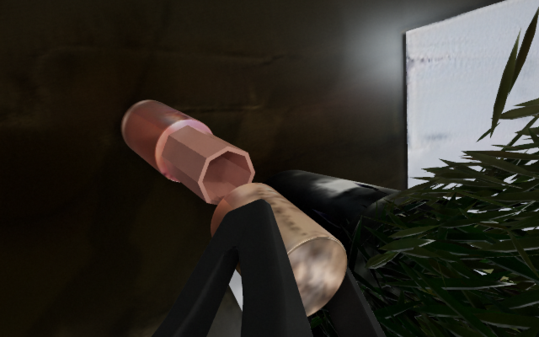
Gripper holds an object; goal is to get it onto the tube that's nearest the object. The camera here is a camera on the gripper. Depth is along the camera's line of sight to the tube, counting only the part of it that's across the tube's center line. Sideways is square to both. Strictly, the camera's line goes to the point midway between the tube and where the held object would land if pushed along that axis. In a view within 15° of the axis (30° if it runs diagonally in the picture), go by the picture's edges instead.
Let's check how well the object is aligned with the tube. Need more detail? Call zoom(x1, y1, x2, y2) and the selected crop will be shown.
zoom(160, 90, 360, 290)
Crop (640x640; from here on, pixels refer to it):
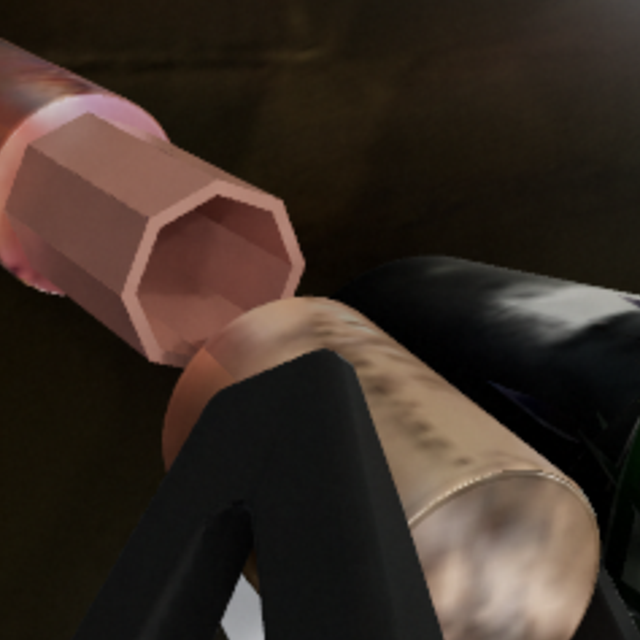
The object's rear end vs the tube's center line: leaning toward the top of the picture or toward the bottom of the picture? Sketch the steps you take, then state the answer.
Leading end at (278, 411)
30 mm back along its center line: (440, 571)
If it were straight, that would be at (458, 544)
The difference has a component of 32.4 px toward the bottom of the picture
At about 11.89 px/mm, that's 32.4 / 11.89 = 2.7 mm
Its rear end leans asin(2.7 / 30) = 5° that way, so its leading end points toward the top of the picture
Answer: down
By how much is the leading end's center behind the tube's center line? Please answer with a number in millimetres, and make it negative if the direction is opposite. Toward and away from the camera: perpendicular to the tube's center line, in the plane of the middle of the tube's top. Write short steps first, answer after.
Leading end at (278, 411), tube at (216, 279)
Gap along the axis ≈ 6.7 mm
Pushed straight on, it lands at (246, 387)
Its miss has a component of 86.1 px away from the viewer
Scale that way ≈ 7.89 px/mm
Offset = 86.1 / 7.89 = 10.9 mm
Answer: 10.9
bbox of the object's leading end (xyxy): [160, 293, 388, 523]
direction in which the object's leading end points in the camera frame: [-0.50, -0.36, 0.79]
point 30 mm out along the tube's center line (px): (385, 386)
